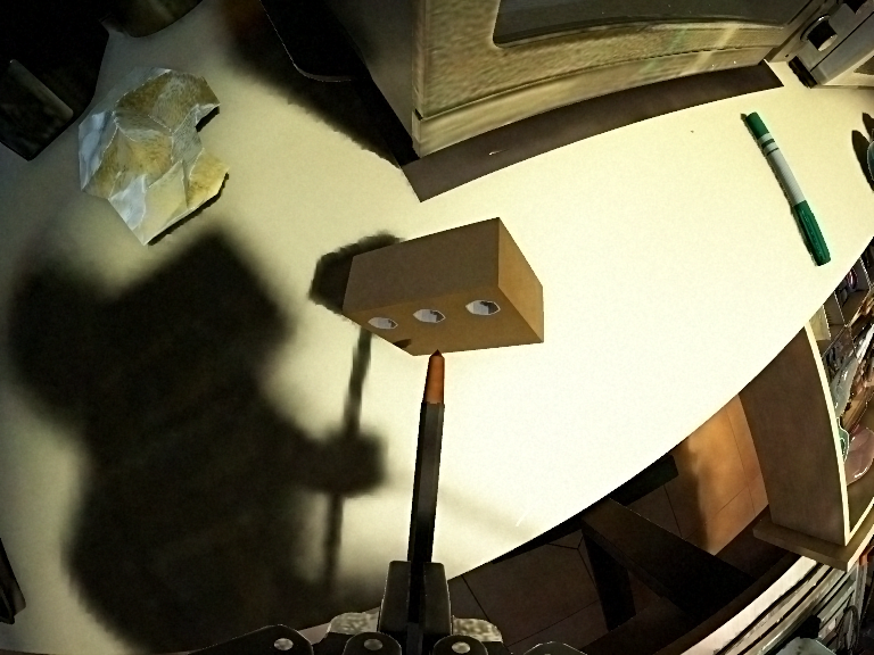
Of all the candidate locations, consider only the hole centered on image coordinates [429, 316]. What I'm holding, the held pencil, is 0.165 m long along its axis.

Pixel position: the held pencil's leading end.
(437, 349)
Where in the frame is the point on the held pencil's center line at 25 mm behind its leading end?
(431, 424)
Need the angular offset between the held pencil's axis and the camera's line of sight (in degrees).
76
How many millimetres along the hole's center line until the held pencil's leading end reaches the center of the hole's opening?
9.1 mm
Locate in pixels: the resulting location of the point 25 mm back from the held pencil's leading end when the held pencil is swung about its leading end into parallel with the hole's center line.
(430, 423)
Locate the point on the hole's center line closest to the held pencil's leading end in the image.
(426, 342)
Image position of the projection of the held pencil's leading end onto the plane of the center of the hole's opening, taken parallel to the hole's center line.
(440, 324)
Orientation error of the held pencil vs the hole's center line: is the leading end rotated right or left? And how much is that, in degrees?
0 deg
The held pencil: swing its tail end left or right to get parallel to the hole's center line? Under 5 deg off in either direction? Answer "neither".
neither
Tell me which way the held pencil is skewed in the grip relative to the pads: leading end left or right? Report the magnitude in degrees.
1 deg right
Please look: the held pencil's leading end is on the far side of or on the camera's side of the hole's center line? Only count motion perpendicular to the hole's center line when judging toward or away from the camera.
Far side
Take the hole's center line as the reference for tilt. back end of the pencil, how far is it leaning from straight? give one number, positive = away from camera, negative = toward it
+5°
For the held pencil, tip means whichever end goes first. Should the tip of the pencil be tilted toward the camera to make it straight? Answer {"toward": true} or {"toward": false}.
{"toward": false}
